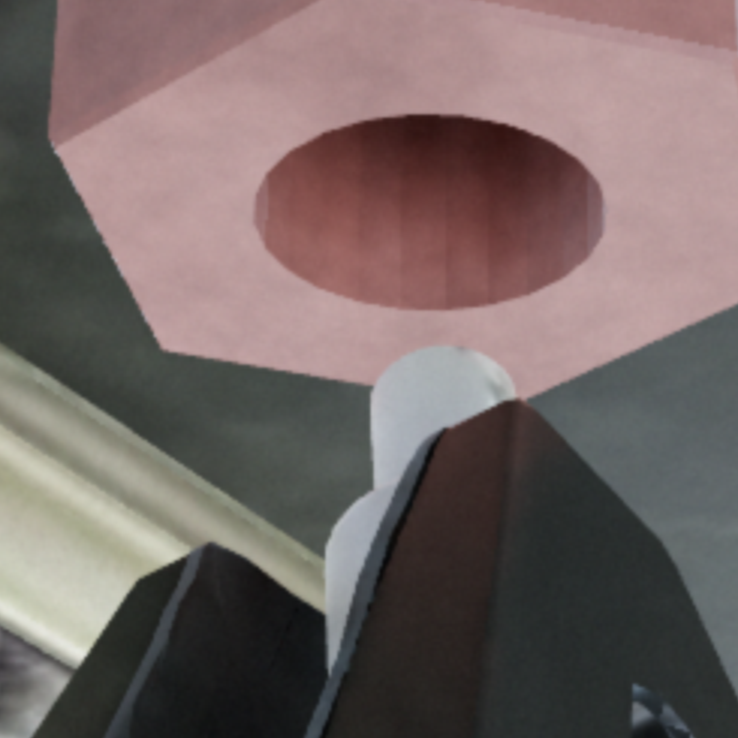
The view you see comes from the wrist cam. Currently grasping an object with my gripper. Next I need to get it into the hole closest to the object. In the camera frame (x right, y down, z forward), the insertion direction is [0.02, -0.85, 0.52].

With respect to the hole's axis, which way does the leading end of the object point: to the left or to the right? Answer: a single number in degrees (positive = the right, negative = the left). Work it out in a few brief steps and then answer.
Leading end at (442, 395)
10 mm back along its center line: (452, 539)
If it were straight, that would be at (441, 578)
The difference has a component of 10.9 px to the right
At about 21.47 px/mm, that's 10.9 / 21.47 = 0.5 mm
Its back end leans asin(0.5 / 10) = 3° that way, so its leading end points to the left
Answer: -3
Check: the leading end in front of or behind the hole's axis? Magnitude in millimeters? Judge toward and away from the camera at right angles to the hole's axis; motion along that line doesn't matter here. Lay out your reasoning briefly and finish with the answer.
Leading end at (442, 395), hole at (430, 216)
Gap along the axis ≈ 8.0 mm
Pushed straight in, it lands at (443, 257)
Its miss has a component of 40.8 px away from the viewer
Scale that way ≈ 11.23 px/mm
Offset = 40.8 / 11.23 = 3.6 mm
Answer: Behind, 3.6 mm
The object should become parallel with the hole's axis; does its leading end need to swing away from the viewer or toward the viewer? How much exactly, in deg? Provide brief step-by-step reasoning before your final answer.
If it were straight, the object would be seen about 59° from end-on
It's seen about 42° from end-on
Its back end leans 59 - 42 = 17° toward the viewer, so its leading end points away from the viewer
Answer: Toward, 17 degrees
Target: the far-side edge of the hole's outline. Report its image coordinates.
(429, 310)
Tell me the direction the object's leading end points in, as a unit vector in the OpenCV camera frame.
[-0.03, -0.66, 0.75]
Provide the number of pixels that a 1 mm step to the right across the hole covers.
20.6
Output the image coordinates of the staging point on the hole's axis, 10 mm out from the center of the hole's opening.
(428, 392)
